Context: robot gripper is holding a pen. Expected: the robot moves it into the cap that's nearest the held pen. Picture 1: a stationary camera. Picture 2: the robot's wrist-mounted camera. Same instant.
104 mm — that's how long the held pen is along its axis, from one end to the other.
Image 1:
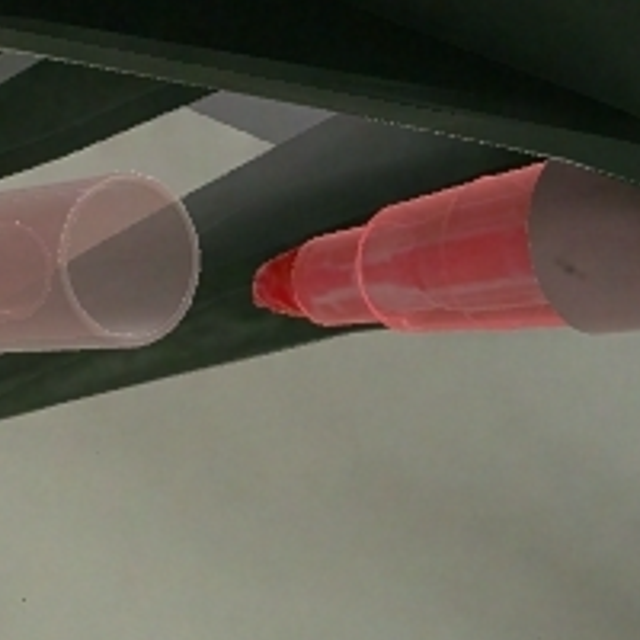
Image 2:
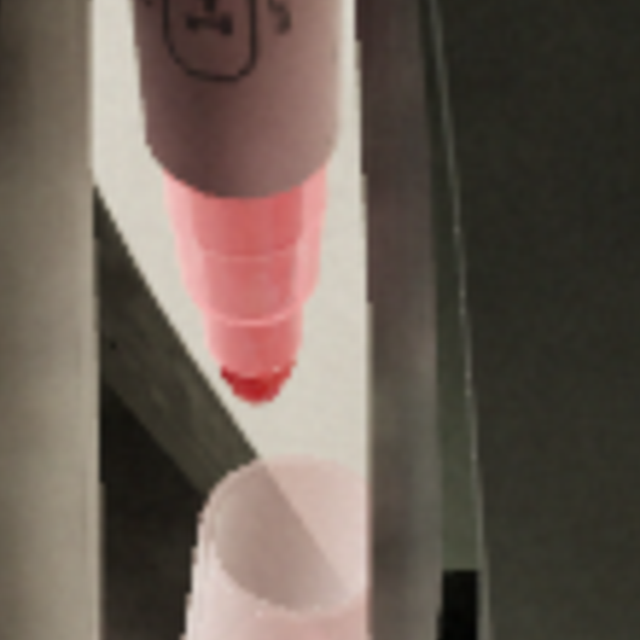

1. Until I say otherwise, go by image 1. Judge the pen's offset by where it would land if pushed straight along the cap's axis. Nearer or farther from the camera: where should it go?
nearer

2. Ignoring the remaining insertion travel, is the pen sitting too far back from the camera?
Yes.

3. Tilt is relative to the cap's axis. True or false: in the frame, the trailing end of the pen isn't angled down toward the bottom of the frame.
True

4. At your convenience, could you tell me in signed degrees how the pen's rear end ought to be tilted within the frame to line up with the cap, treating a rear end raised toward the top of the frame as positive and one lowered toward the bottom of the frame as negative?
-4.0°

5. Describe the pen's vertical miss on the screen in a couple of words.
Too far down

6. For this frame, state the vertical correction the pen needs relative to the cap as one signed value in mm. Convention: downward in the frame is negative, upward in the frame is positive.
+2.7 mm

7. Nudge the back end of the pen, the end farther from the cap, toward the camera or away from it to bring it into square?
Toward the camera

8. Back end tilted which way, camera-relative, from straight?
Away from the camera.

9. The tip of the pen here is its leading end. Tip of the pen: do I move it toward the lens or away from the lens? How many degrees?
Away from the lens, 4.7°
